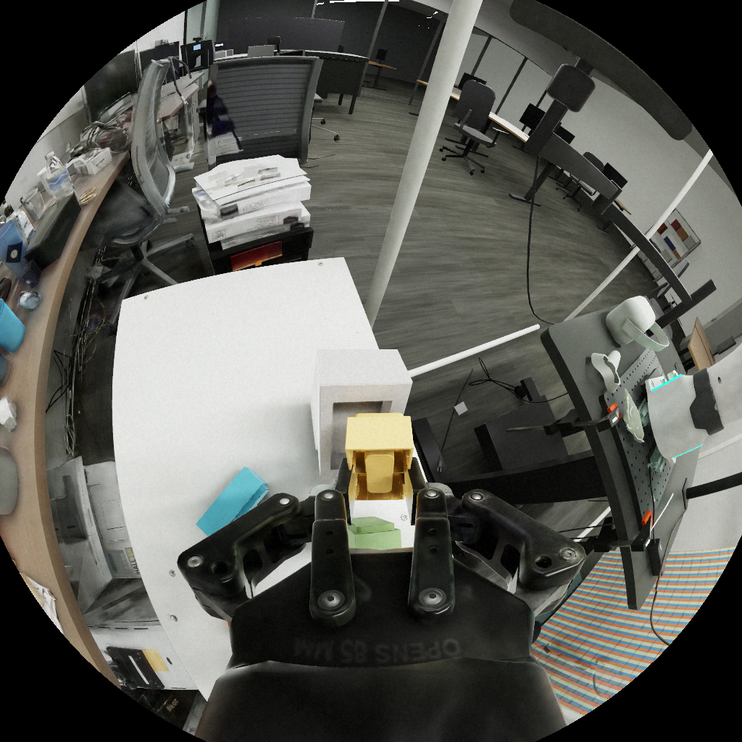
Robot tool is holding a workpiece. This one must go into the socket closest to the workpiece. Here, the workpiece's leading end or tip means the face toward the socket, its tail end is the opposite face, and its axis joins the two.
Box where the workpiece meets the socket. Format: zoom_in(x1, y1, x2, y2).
zoom_in(300, 350, 480, 530)
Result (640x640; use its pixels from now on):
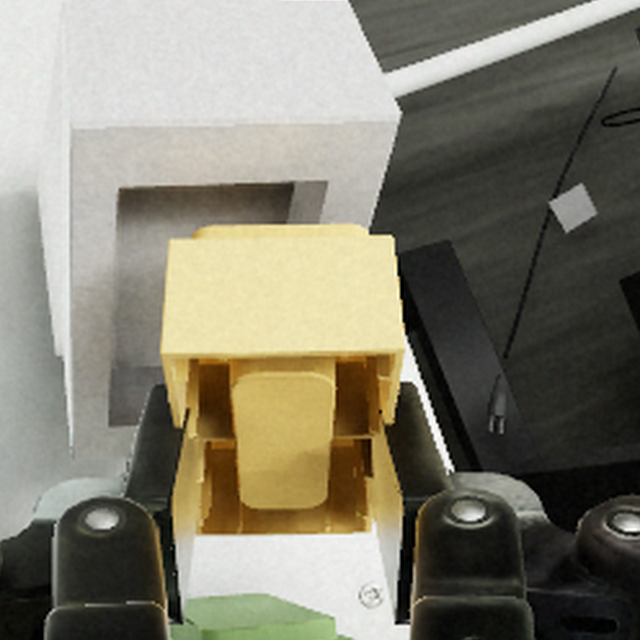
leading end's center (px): [281, 334]
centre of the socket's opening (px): [205, 320]
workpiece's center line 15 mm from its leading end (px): [282, 411]
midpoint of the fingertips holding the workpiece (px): [282, 431]
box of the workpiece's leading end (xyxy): [189, 221, 371, 418]
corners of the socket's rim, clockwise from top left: [117, 187], [329, 179], [271, 415], [108, 427]
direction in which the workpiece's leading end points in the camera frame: [0.00, -0.66, 0.75]
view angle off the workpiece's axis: 57°
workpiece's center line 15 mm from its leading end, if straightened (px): [300, 407]
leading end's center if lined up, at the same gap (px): [211, 348]
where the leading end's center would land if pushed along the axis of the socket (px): [273, 306]
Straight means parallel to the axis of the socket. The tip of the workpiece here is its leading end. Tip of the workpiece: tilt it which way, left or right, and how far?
11° to the left
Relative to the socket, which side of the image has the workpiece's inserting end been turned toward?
Right
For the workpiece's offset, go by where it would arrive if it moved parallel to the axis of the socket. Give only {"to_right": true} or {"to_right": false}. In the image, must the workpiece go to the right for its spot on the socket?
{"to_right": false}
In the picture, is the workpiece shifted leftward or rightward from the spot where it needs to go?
It's shifted rightward.
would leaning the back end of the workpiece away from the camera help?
no
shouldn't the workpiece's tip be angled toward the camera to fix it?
no
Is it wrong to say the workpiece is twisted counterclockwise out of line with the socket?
No
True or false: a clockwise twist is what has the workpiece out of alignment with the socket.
False
